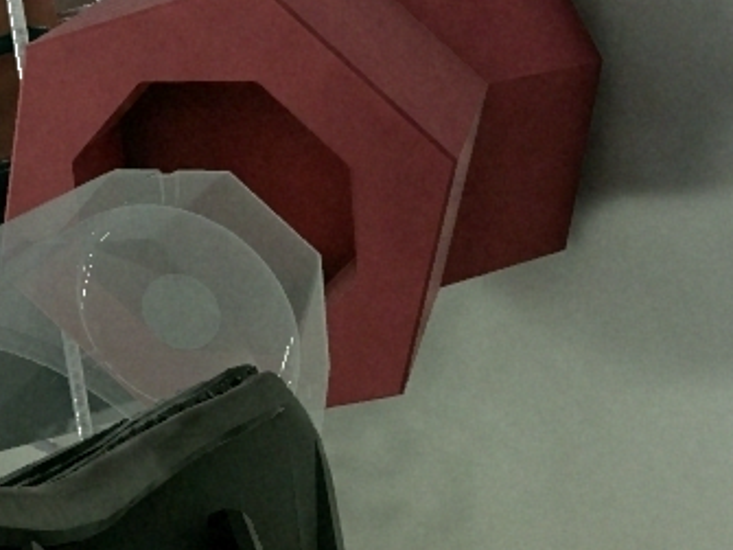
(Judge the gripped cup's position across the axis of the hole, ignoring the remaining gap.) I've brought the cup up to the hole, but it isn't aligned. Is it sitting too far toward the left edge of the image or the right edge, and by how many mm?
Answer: The right edge, 5.9 mm
